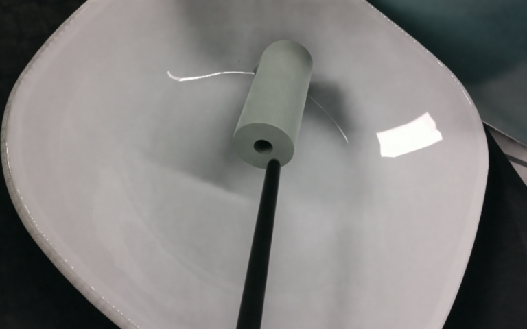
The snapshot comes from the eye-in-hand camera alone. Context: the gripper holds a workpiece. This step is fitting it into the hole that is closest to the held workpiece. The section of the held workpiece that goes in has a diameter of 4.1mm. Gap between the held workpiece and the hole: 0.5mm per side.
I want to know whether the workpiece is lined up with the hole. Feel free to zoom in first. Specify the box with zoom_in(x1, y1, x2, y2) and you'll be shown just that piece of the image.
zoom_in(200, 120, 340, 260)
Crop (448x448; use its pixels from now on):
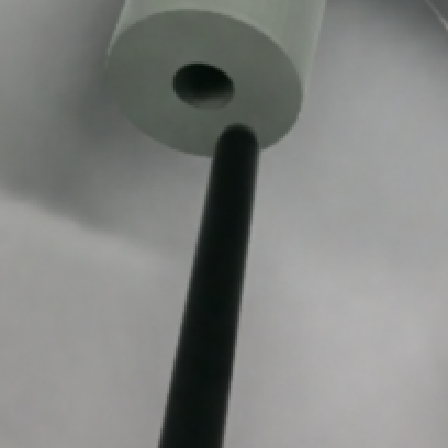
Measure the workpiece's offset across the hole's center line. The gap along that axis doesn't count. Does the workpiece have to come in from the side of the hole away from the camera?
Yes
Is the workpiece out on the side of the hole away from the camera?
Yes
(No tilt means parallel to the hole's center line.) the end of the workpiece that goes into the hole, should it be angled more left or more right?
right
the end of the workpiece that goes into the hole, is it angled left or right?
left
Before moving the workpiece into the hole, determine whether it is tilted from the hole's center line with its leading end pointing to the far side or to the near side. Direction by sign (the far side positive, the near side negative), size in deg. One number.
2
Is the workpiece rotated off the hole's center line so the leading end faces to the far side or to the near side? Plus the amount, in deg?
far side, 2°
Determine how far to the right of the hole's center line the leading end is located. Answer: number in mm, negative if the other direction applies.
3.9
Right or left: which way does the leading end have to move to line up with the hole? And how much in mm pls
left, 3.9 mm
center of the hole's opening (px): (203, 87)
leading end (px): (240, 133)
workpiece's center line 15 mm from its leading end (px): (218, 272)
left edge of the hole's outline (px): (172, 78)
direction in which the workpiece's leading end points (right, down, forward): [0.13, -0.69, 0.71]
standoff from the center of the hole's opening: 2.8 mm
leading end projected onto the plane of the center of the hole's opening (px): (245, 110)
